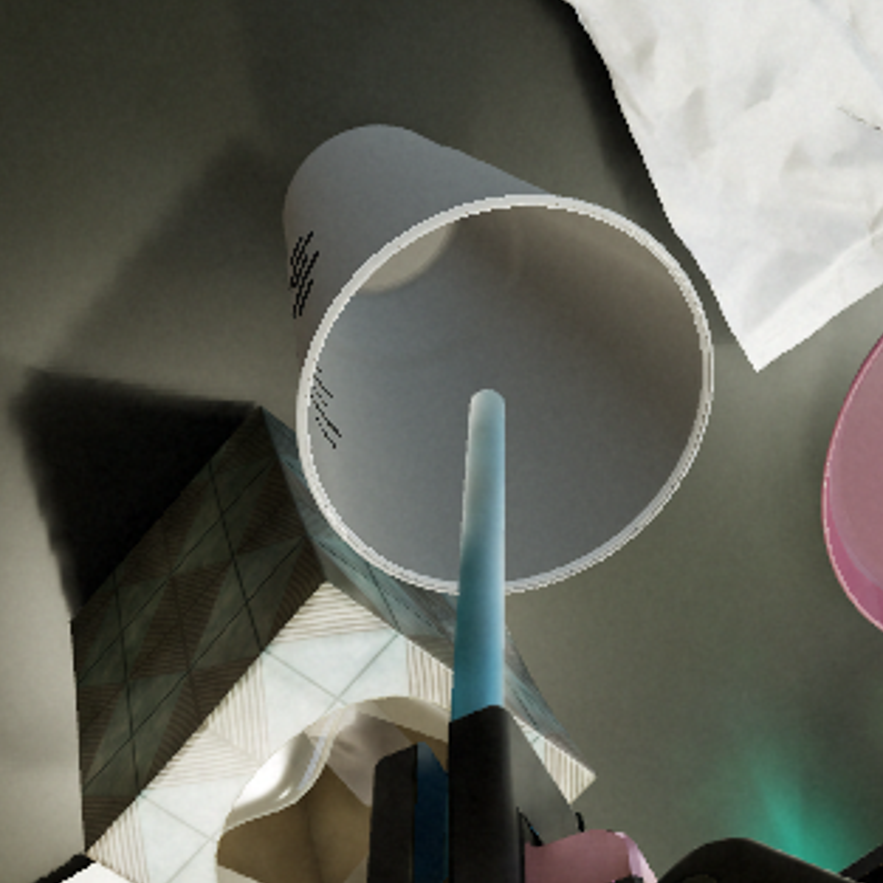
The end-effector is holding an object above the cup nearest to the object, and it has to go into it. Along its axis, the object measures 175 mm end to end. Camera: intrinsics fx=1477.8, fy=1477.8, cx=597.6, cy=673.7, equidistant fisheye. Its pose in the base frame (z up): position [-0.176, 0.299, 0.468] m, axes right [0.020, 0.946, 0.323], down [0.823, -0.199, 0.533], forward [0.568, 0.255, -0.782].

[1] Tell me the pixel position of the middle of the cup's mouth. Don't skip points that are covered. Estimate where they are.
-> [513, 407]

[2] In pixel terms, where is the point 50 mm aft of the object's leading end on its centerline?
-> [483, 498]

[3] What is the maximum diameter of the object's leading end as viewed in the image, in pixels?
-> 34 px

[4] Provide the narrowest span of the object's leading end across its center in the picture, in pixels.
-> 32 px

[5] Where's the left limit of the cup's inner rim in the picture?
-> [307, 438]

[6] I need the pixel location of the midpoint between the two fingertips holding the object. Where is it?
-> [479, 787]

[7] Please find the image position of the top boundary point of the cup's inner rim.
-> [508, 207]

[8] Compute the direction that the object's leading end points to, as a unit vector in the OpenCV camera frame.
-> [-0.06, -0.50, 0.87]

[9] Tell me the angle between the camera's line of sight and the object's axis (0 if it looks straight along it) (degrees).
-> 19.4°

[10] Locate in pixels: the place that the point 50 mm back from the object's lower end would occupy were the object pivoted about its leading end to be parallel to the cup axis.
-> [560, 510]

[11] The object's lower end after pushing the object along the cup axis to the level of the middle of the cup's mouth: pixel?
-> [463, 369]

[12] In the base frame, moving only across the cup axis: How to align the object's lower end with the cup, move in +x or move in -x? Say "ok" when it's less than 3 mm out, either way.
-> +x

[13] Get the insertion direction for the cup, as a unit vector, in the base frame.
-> [0.00, 0.00, -1.00]

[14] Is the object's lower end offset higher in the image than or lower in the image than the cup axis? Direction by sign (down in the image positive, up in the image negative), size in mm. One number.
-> -10.8

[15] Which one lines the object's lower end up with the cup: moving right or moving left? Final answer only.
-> right

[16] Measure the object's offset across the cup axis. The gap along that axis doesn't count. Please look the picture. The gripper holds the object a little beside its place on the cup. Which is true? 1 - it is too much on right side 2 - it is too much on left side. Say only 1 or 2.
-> 2

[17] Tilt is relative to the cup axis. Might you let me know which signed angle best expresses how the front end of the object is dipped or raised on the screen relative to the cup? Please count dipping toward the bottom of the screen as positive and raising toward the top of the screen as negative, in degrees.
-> +4.3°

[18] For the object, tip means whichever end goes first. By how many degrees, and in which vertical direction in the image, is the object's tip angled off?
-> 4.3° down

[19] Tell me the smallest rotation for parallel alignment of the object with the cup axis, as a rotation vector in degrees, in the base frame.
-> [-16, 5, 0]

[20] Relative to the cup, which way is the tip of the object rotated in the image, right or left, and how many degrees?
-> Right, 15.6 degrees
